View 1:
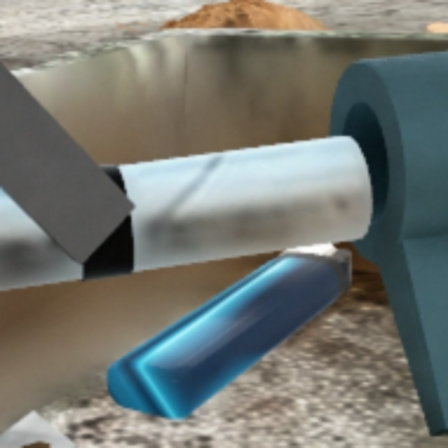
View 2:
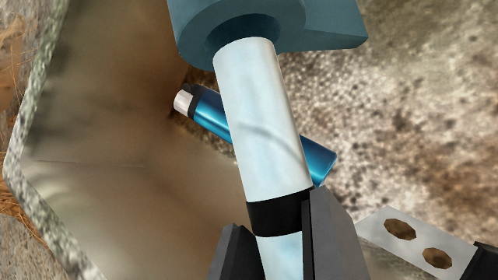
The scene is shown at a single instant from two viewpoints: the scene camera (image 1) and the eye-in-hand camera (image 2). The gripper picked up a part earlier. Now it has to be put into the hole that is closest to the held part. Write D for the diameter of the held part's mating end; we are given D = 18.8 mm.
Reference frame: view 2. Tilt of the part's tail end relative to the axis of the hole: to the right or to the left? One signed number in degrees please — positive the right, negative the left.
0
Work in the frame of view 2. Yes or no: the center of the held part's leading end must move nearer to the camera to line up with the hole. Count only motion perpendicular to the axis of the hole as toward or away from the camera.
Yes
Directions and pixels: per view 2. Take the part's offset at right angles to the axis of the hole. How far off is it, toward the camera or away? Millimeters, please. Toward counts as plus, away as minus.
-5.8 mm
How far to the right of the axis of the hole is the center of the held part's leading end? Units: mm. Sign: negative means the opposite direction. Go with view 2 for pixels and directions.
-1.0
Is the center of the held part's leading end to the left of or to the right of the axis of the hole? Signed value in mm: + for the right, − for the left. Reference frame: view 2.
-1.0
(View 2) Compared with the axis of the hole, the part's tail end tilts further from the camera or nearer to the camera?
Further
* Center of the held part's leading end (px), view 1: [353, 187]
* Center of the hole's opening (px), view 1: [364, 163]
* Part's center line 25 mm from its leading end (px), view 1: [218, 206]
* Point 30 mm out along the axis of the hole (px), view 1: [198, 181]
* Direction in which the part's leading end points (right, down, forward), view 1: [0.99, -0.14, 0.09]
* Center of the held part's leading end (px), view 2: [243, 54]
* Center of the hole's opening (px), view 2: [243, 40]
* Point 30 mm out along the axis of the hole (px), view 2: [270, 144]
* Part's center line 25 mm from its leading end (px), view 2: [264, 134]
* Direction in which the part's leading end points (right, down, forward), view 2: [-0.25, -0.96, 0.12]
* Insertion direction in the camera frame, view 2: [-0.24, -0.96, 0.16]
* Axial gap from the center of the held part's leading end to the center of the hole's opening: 0.9 mm
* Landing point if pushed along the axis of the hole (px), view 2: [242, 52]
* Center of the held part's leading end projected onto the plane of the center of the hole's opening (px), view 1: [357, 186]
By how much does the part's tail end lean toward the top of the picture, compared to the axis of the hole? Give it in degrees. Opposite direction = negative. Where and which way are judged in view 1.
-2
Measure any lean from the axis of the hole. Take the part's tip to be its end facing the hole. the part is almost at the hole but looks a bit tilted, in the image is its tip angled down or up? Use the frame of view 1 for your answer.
its tip is angled up.
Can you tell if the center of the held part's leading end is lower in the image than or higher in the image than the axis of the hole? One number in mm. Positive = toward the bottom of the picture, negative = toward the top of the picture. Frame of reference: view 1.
4.1
